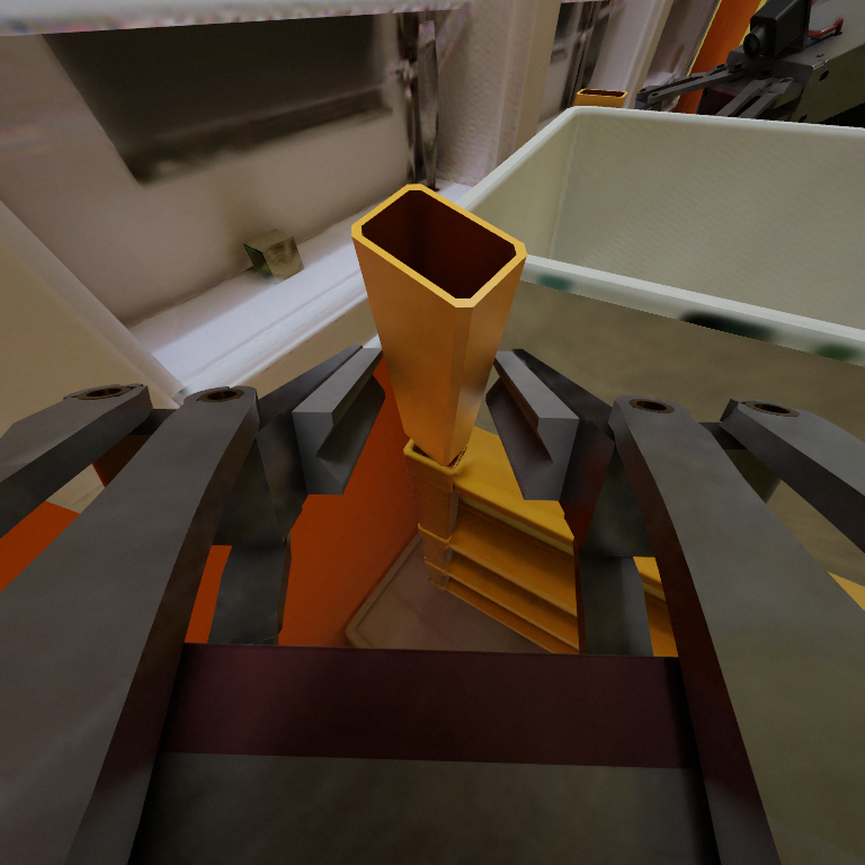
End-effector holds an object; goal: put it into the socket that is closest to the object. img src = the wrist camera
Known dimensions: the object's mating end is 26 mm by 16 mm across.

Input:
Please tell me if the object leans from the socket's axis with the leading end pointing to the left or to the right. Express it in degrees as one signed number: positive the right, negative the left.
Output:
0
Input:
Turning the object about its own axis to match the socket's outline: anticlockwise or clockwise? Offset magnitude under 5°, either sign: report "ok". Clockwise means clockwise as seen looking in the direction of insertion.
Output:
anticlockwise
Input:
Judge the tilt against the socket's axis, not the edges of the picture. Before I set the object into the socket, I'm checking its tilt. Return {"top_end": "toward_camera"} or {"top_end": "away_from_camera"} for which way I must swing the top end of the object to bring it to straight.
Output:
{"top_end": "away_from_camera"}
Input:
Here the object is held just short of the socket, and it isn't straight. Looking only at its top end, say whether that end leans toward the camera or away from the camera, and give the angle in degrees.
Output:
Toward the camera, 14°
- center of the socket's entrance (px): (435, 448)
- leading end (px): (436, 445)
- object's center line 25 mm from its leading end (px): (436, 431)
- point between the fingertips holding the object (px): (436, 374)
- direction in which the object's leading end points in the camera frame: [0.01, 0.35, 0.94]
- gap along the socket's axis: 4 mm
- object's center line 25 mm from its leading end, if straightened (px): (435, 422)
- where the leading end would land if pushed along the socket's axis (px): (436, 448)
